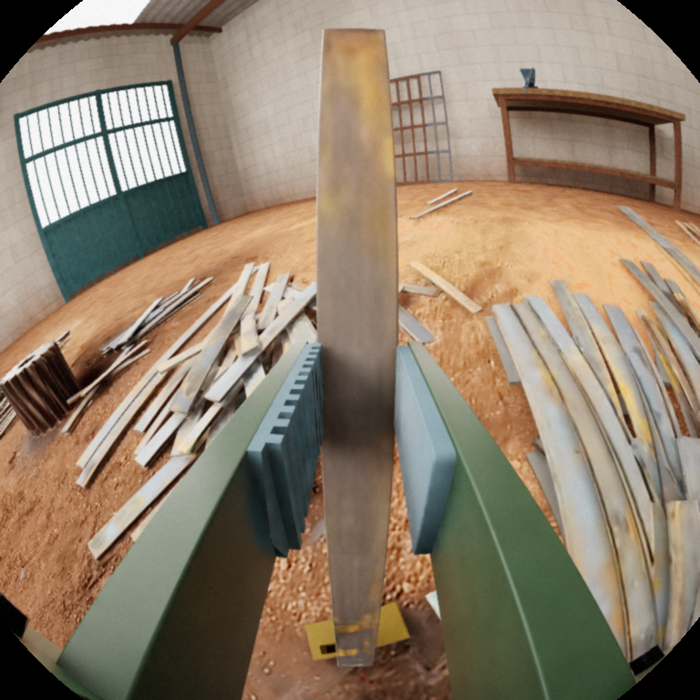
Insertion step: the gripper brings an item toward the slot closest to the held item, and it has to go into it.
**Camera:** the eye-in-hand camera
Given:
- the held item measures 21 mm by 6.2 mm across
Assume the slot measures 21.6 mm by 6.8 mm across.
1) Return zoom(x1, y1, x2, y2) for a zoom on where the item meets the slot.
zoom(260, 550, 410, 700)
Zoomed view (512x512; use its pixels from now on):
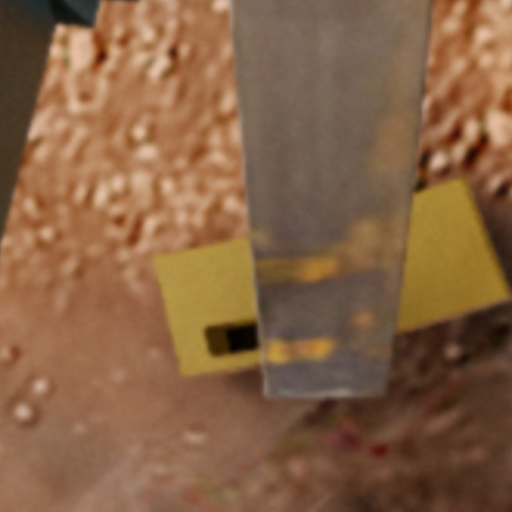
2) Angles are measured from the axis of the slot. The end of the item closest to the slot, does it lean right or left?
It leans left.
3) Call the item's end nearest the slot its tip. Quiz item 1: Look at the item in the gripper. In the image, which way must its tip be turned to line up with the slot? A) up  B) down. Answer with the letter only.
A
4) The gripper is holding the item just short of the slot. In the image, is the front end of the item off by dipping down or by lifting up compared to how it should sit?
down
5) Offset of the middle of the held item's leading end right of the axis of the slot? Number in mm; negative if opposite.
13
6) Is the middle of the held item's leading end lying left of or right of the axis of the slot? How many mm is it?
right, 13 mm
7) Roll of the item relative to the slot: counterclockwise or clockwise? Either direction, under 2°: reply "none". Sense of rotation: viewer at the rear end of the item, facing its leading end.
clockwise
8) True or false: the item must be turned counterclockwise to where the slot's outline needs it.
True
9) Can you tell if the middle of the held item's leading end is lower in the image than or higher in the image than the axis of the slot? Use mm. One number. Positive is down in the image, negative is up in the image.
11
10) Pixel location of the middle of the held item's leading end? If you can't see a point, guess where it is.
(326, 383)
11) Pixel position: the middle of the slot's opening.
(261, 332)
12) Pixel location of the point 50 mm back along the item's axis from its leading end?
(327, 270)
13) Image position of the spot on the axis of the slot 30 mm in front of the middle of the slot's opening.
(221, 330)
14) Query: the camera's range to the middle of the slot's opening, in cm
22.4 cm
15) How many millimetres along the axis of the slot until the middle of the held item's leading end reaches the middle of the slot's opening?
Unclear from nearly end-on: probably 0 to 19 mm. A look from the side would settle it.
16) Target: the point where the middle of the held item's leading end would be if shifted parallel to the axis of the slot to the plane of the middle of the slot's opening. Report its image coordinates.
(332, 382)
